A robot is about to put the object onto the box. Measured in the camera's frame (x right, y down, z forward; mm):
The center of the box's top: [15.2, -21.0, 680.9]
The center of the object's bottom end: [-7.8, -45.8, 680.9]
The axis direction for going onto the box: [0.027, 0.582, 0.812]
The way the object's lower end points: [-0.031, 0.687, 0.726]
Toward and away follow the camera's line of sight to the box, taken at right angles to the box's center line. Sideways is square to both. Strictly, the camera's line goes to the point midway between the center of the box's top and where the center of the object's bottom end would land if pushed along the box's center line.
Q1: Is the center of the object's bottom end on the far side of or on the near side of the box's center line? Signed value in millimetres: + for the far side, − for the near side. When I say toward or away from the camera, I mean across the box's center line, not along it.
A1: 21
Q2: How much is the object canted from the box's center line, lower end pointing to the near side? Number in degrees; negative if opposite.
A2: 8
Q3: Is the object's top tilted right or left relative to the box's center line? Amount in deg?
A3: Right, 3 degrees
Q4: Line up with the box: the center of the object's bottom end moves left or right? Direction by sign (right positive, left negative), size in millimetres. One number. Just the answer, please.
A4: 22
